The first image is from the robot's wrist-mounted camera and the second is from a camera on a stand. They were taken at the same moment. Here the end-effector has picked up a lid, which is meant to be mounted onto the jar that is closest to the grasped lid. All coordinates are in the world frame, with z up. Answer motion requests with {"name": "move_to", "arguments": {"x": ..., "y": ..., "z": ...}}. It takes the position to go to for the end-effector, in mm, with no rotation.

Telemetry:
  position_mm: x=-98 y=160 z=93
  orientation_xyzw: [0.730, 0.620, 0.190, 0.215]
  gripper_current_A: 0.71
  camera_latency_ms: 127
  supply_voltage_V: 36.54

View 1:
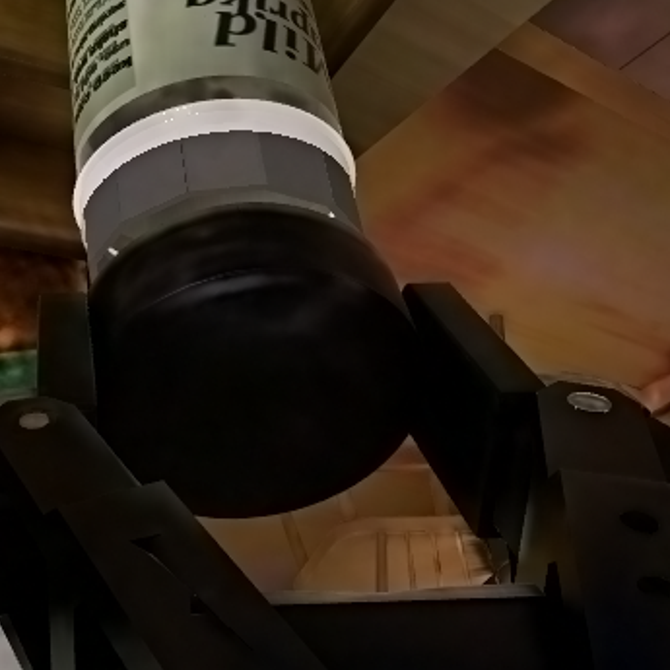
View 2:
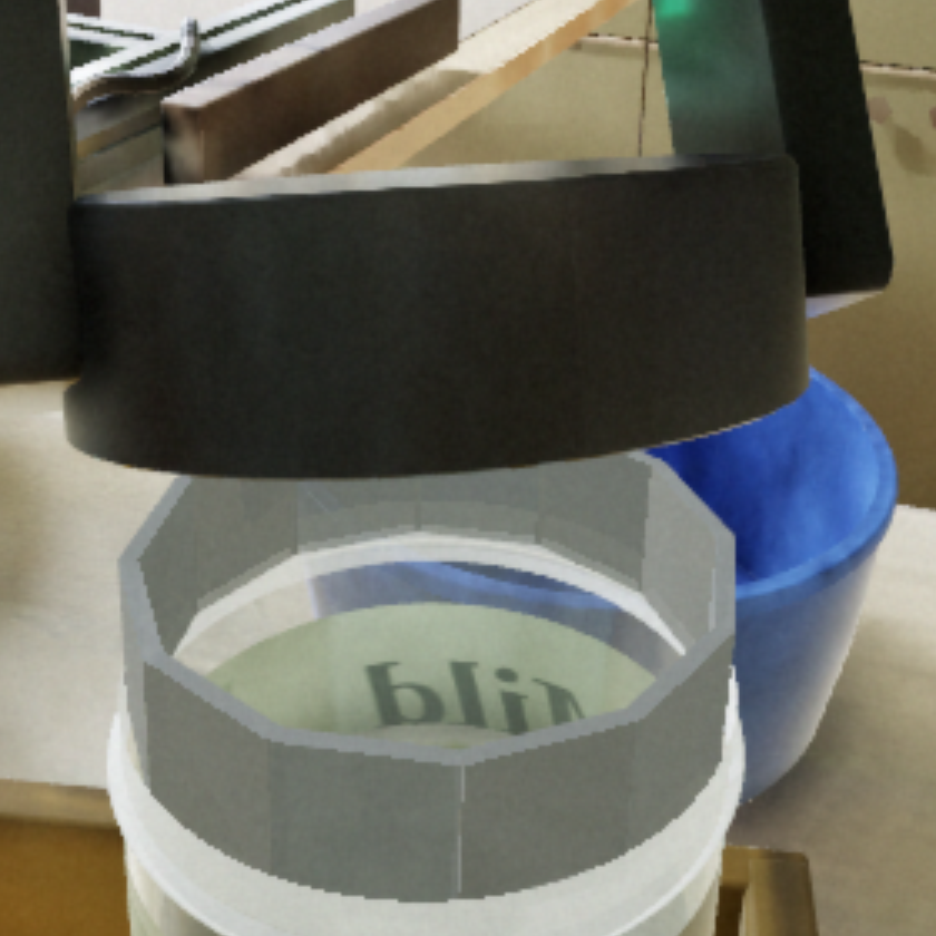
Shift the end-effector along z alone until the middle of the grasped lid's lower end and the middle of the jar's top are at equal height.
{"name": "move_to", "arguments": {"x": -98, "y": 160, "z": 80}}

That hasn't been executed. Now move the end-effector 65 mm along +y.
{"name": "move_to", "arguments": {"x": -98, "y": 225, "z": 93}}
